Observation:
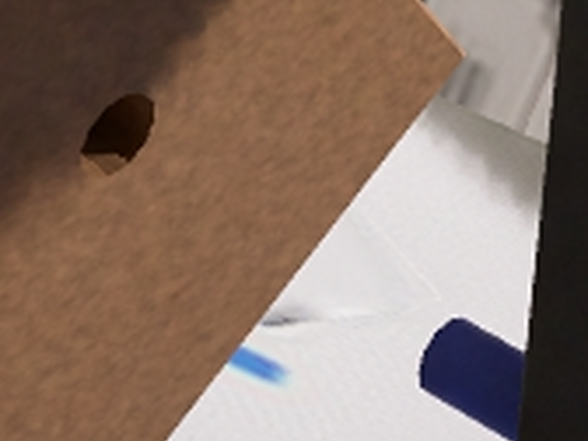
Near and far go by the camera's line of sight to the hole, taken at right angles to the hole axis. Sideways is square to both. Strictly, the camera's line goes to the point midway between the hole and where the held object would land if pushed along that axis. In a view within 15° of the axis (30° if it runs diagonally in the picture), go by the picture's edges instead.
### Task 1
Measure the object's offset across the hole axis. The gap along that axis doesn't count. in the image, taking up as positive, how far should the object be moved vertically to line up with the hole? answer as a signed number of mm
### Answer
-2.0 mm
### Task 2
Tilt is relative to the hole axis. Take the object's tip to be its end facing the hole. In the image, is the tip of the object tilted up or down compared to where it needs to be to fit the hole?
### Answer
down
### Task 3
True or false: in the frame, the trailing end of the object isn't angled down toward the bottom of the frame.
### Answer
True
